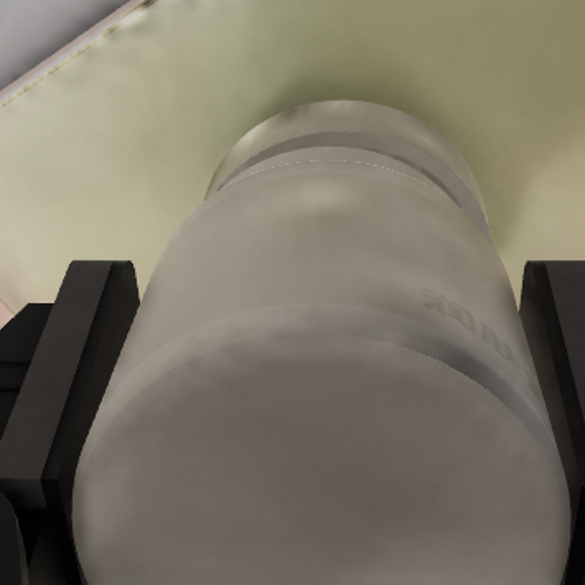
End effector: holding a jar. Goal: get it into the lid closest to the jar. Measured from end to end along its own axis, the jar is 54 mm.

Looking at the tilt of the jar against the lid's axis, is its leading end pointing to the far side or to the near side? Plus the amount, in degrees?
5 deg to the far side

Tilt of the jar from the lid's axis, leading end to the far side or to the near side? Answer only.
far side

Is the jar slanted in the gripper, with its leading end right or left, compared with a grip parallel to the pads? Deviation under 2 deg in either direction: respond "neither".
neither

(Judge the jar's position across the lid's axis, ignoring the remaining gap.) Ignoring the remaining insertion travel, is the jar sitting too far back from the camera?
No.

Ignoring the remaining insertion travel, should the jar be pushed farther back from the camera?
Yes.
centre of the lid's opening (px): (342, 269)
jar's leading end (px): (331, 288)
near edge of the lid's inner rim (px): (344, 144)
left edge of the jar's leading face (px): (181, 285)
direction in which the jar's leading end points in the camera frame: [0.05, -0.42, 0.90]

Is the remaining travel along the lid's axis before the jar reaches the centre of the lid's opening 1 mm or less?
no
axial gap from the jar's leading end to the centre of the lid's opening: 17.2 mm
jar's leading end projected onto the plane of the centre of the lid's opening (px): (332, 229)
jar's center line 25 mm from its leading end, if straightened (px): (328, 400)
